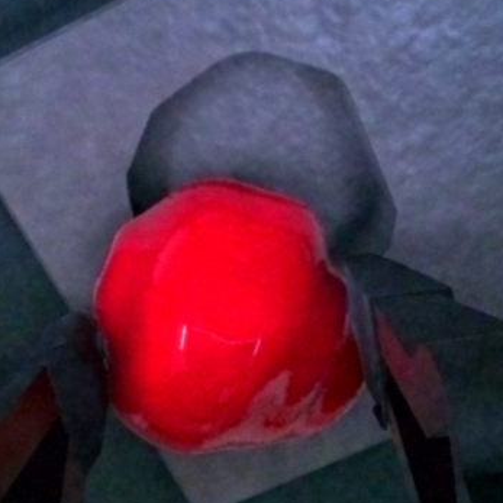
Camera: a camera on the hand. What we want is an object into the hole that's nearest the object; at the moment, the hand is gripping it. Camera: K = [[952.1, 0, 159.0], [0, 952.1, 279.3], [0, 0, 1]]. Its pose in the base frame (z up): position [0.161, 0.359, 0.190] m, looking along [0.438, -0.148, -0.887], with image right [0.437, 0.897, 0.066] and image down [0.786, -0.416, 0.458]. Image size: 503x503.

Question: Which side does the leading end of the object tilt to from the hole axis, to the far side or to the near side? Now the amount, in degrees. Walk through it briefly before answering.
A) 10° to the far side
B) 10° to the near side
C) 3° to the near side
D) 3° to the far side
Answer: Leading end at x=232, y=315
20 mm back along its center line: x=231, y=373
If it were straight, that would be at x=248, y=373
The difference has a component of 4.7 px to the near side
At about 4.93 px/mm, that's 4.7 / 4.93 = 1.0 mm
Its tail end leans asin(1.0 / 20) = 3° that way, so its leading end points to the far side
Final answer: D
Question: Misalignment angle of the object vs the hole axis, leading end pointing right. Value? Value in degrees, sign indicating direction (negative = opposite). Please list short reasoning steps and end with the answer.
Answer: Leading end at x=232, y=315
20 mm back along its center line: x=231, y=373
If it were straight, that would be at x=248, y=373
The difference has a component of 15.2 px left
At about 5.89 px/mm, that's 15.2 / 5.89 = 2.6 mm
Its tail end leans asin(2.6 / 20) = 7° that way, so its leading end points right
Final answer: +7
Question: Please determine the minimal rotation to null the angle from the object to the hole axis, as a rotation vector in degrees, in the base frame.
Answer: [-7, 4, 0]
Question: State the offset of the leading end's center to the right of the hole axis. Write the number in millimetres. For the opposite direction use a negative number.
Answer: -12.6
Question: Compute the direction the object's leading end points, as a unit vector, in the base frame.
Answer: [0.06, 0.12, -0.99]
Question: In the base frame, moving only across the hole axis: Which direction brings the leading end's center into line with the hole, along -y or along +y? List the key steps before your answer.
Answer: Move right ≈ 12.6 mm, along [0.12, 0.99, 0.00]
Move to the far side ≈ -14.6 mm, along [0.99, -0.12, 0.00]
y: 12.6 × 0.99 + -14.6 × -0.12 = 14.2 mm
Final answer: +y
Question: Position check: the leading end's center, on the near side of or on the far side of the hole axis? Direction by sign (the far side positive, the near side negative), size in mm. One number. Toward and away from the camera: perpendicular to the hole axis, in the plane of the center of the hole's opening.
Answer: +14.6
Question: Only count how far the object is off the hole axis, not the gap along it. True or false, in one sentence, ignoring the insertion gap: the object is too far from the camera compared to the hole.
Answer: True, it is too far from the camera.
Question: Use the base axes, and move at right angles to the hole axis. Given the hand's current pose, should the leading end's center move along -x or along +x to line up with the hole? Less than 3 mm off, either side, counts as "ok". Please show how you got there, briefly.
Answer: Move right ≈ 12.6 mm, along [0.12, 0.99, 0.00]
Move to the far side ≈ -14.6 mm, along [0.99, -0.12, 0.00]
x: 12.6 × 0.12 + -14.6 × 0.99 = -12.9 mm
Final answer: -x
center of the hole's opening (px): x=262, y=197
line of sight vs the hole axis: 24°
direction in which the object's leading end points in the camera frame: [0.07, -0.46, 0.89]
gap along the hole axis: 14.0 mm
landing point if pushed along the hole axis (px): x=223, y=281
